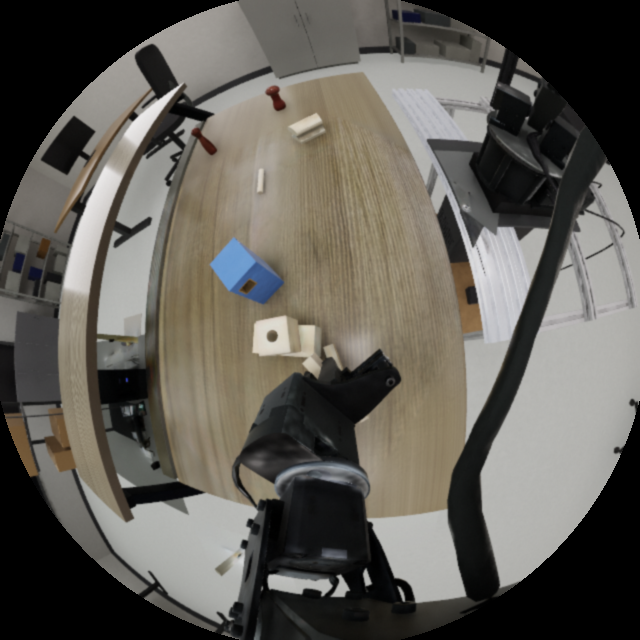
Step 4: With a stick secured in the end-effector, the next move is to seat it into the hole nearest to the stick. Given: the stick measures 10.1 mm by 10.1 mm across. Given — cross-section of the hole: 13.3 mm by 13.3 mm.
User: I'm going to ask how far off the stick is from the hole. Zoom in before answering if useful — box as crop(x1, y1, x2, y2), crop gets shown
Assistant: crop(180, 260, 330, 410)
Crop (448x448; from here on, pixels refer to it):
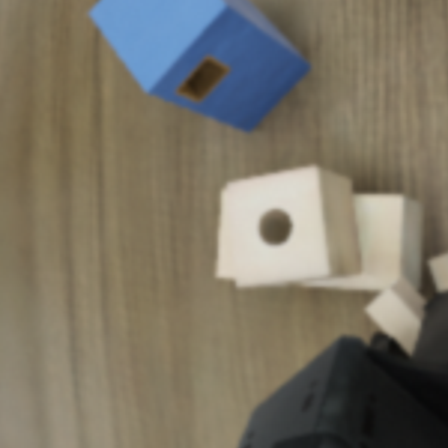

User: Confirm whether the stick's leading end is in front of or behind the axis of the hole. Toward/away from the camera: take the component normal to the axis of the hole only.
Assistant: In front

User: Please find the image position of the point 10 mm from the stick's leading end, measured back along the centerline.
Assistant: [408, 319]

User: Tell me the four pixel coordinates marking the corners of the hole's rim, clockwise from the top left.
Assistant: [207, 58], [227, 70], [200, 99], [178, 90]

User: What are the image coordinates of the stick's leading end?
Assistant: [383, 291]

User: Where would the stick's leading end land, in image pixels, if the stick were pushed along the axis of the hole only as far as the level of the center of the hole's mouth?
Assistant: [195, 71]

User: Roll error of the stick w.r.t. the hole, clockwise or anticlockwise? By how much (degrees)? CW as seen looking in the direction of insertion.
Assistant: Unclear from this view: somewhere between 2 deg anticlockwise and 39 deg anticlockwise. A closer look or another angle would help.

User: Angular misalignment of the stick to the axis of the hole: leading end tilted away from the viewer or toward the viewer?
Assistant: Toward

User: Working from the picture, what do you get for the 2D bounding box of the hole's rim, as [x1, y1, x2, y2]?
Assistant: [178, 58, 227, 99]

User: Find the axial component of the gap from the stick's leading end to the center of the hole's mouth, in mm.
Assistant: 89 mm

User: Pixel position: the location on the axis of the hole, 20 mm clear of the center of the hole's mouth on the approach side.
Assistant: [238, 122]

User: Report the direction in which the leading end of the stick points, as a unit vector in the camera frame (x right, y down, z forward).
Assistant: [-0.67, -0.74, 0.04]

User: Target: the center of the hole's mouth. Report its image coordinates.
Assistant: [203, 80]

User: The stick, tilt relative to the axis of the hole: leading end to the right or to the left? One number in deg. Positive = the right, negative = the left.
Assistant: -1

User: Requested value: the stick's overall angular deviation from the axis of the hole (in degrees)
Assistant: 12 deg
